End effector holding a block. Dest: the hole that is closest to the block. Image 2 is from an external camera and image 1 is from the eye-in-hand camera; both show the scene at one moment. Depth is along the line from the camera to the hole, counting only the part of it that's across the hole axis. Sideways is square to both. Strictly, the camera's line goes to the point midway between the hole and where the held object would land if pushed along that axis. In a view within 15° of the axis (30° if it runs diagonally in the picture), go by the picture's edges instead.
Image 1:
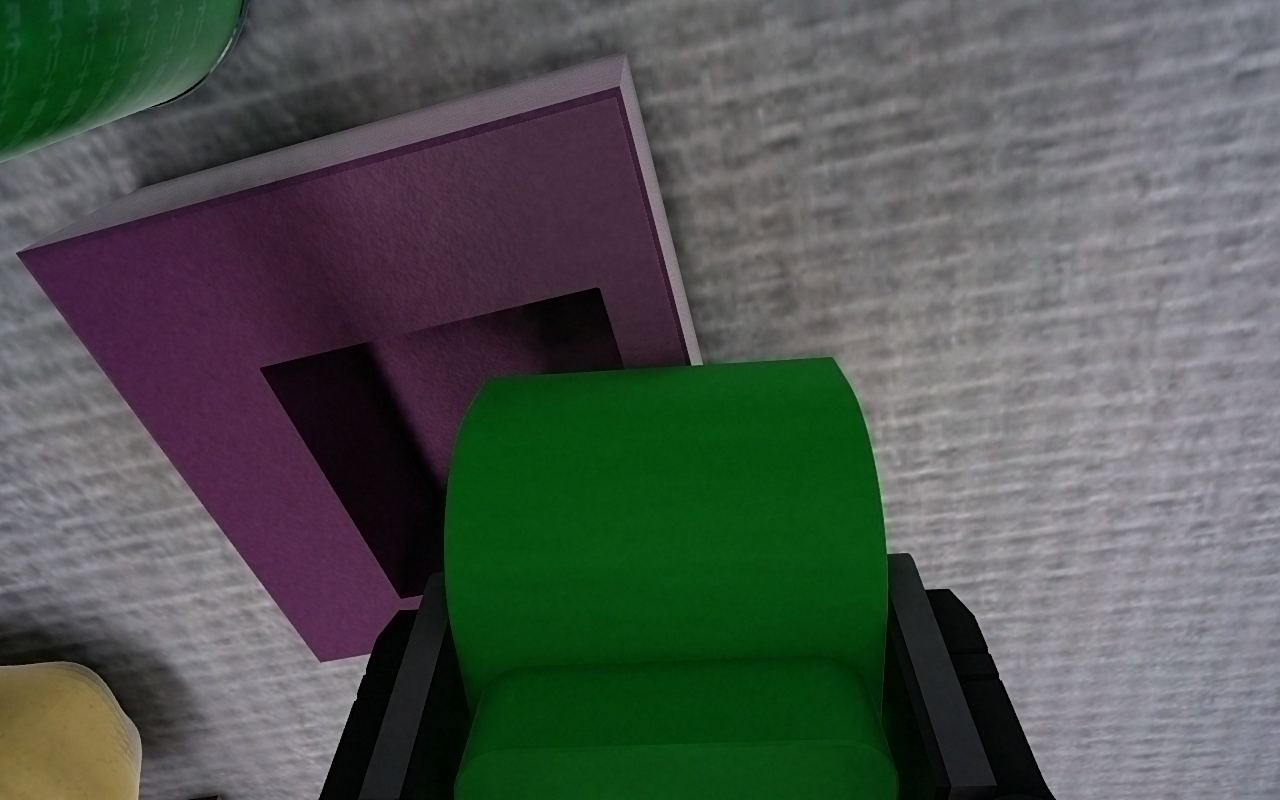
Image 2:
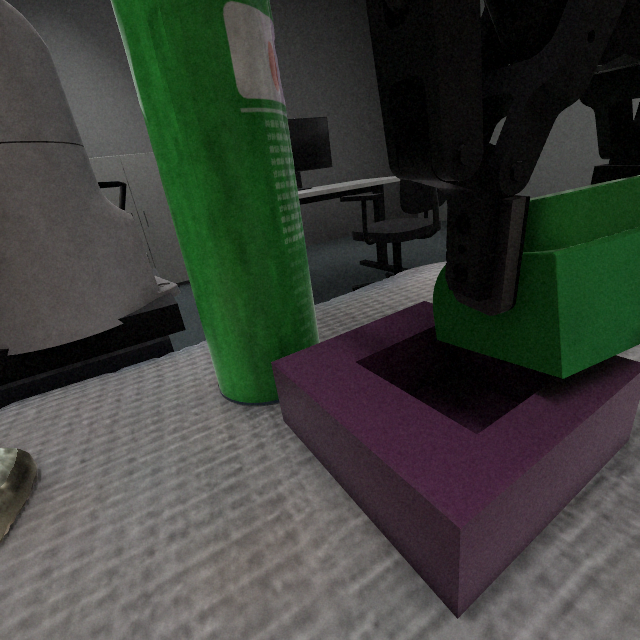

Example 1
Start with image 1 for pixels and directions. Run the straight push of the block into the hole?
No. Tilt the block's tail end 3° right and 10° away from the camera, pivoting on its leading end. Twist it 10° counterclockwise, as seen from its tail end. Move the block 35 mm left and 2 mm toward the camera. Then slide it straight in.
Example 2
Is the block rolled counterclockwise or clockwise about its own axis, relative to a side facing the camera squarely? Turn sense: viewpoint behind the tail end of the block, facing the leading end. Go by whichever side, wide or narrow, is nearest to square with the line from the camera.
Counterclockwise
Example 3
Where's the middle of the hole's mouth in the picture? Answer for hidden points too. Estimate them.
(486, 464)
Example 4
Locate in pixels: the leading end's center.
(668, 512)
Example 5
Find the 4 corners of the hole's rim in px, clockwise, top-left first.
(258, 368), (599, 286), (680, 547), (400, 599)
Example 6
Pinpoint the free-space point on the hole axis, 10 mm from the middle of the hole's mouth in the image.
(476, 498)
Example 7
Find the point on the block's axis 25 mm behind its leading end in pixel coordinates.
(668, 595)
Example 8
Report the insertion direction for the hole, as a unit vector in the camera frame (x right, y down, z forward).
[0.01, -0.54, 0.84]
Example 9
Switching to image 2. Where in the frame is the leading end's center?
(544, 333)
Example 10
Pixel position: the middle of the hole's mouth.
(460, 360)
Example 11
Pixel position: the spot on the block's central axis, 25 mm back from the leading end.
(540, 272)
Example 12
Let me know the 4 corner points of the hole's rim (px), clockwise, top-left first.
(355, 362), (451, 318), (582, 359), (477, 434)
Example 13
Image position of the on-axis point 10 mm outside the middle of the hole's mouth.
(461, 338)
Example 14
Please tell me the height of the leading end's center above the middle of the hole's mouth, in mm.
6
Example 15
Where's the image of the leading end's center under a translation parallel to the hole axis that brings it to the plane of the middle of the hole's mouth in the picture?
(542, 346)
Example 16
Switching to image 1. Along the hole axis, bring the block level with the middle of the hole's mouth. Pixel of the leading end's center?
(667, 492)
